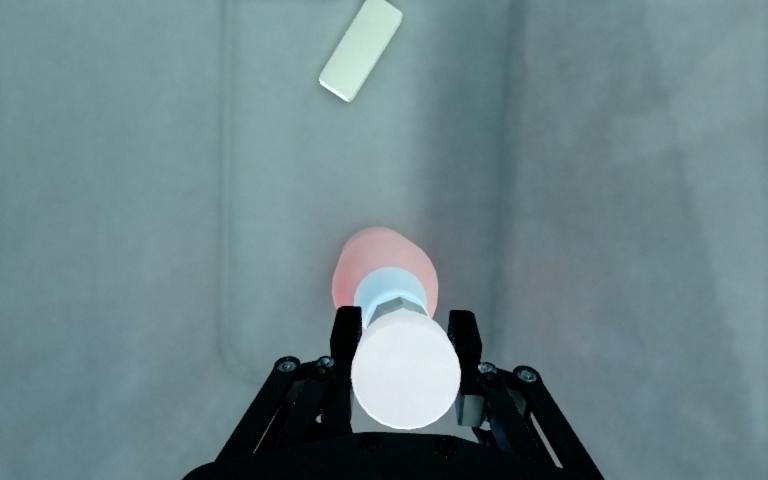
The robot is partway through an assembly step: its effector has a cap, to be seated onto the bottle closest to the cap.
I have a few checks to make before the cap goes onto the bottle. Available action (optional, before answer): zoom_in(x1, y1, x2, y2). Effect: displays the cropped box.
zoom_in(290, 290, 460, 460)
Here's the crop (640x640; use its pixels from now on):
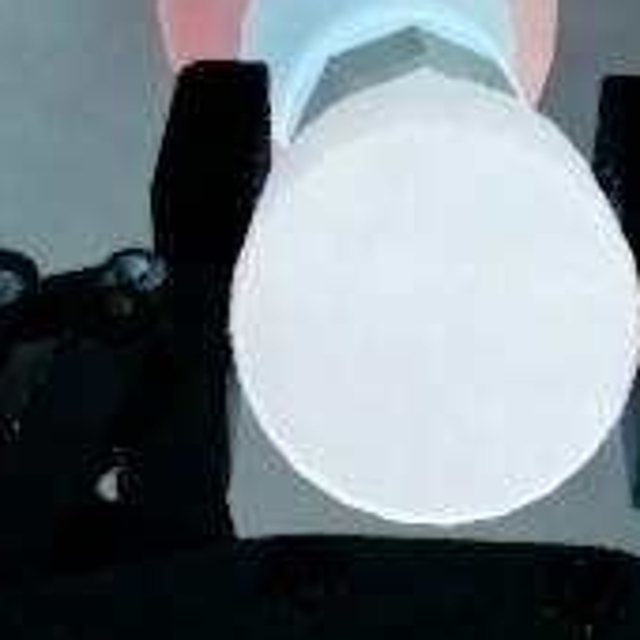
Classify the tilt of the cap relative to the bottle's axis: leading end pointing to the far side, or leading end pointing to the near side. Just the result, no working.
Far side
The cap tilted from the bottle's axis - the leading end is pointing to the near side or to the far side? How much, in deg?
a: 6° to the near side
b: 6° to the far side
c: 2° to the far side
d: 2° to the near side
b
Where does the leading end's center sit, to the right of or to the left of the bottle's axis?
Left
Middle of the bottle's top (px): (421, 179)
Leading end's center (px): (431, 260)
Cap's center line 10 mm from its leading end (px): (434, 296)
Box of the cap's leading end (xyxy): [248, 77, 615, 444]
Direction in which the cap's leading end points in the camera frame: [0.03, 0.01, 1.00]
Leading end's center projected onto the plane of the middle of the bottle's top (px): (404, 174)
